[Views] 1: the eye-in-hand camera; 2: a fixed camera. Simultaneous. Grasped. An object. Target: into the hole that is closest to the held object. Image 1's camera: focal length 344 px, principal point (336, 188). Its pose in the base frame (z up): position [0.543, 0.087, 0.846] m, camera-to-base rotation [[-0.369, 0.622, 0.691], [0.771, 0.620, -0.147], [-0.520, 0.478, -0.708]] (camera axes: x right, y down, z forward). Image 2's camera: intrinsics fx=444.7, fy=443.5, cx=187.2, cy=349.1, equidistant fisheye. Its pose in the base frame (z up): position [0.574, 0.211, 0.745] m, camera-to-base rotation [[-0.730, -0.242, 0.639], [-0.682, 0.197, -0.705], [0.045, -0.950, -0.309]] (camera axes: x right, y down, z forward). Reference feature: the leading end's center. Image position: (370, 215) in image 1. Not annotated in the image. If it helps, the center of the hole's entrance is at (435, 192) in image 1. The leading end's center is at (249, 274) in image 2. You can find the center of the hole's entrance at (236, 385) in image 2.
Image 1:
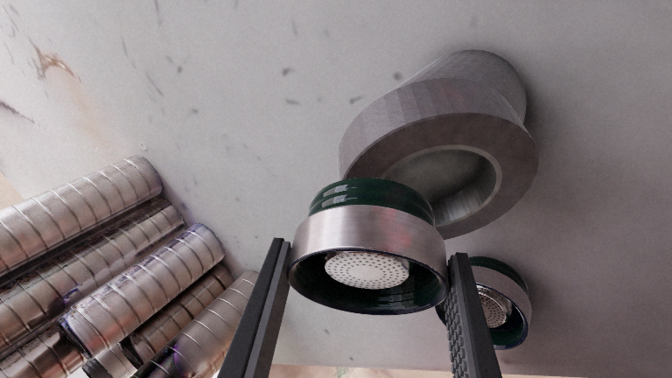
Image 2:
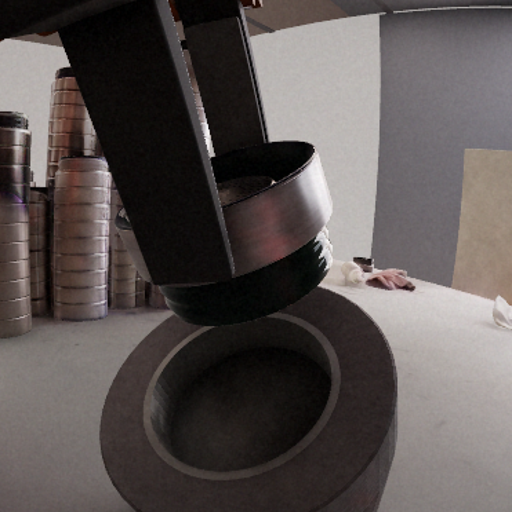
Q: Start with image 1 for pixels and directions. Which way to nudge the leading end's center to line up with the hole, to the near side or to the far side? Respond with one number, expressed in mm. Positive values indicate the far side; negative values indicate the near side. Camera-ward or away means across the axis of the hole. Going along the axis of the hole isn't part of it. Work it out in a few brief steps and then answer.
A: Image 1: leading end at (370, 215), hole at (435, 192)
Image 2: leading end at (249, 274), hole at (236, 385)
Let g be the gap along the axis, d the offset away from image 1's camera, and s the offset to the right in image 1
s ≈ -34.5 mm
In image 1 it looks 2.3 mm out along the axis: 0.79 g + 0.61 d + 0.07 s = 2.3
In image 2 it looks 21.4 mm across the axis (right is positive): -0.96 d - 0.29 s = 21.4
Solving: g = 15.1 mm, d = -11.9 mm
So: 11.9

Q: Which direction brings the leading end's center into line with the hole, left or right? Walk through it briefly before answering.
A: Leading end at (370, 215), hole at (435, 192)
Gap along the axis ≈ 15.1 mm
Pushed straight in, it lands at (367, 192)
Its miss has a component of 66.9 px left
Scale that way ≈ 1.94 px/mm
Offset = 66.9 / 1.94 = 34.5 mm
So: right

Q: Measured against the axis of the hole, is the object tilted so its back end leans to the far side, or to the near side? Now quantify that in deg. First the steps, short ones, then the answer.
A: Leading end at (370, 215)
30 mm back along its center line: (366, 272)
If it were straight, that would be at (377, 271)
The difference has a component of 0.3 px to the far side
At about 1.12 px/mm, that's 0.3 / 1.12 = 0.3 mm
Its back end leans asin(0.3 / 30) = 1° that way, so its leading end points to the near side
So: 1° to the far side

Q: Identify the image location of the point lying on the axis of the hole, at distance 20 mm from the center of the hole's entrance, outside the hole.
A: (445, 223)

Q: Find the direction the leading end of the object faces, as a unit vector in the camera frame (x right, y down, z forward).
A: [0.12, -0.79, 0.61]

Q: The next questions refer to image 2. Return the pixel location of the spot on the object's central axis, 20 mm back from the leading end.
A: (230, 224)

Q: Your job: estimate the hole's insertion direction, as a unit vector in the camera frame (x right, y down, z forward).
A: [0.37, 0.64, 0.67]

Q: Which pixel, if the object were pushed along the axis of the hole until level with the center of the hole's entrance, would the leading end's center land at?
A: (260, 305)

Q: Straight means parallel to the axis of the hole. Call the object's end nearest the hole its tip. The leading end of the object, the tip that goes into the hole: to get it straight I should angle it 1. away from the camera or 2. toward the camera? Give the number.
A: 1

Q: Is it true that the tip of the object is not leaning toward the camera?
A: No
